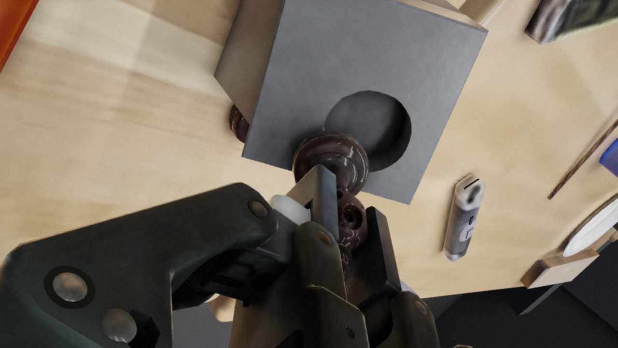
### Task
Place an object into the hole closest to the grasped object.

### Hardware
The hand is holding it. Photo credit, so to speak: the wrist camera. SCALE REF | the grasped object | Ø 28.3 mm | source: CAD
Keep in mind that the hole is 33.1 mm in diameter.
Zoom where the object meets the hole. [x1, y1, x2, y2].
[240, 40, 490, 290]
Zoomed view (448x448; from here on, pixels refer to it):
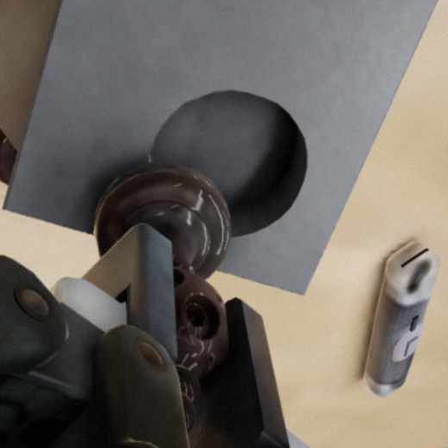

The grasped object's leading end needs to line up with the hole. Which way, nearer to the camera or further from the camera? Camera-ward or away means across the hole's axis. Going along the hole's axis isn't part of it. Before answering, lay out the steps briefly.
Leading end at (162, 221), hole at (227, 167)
Gap along the axis ≈ 3.0 mm
Pushed straight in, it lands at (162, 215)
Its miss has a component of 41.2 px further from the camera
Scale that way ≈ 4.31 px/mm
Offset = 41.2 / 4.31 = 9.6 mm
=> nearer

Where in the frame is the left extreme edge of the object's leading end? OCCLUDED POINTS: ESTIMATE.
(96, 227)

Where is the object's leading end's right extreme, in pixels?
(229, 214)

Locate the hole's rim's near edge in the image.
(220, 89)

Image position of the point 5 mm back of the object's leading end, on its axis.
(162, 231)

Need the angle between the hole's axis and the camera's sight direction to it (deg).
22°

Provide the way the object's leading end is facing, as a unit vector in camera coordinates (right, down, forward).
[0.03, -0.46, 0.89]

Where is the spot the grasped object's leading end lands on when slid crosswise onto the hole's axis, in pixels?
(228, 172)
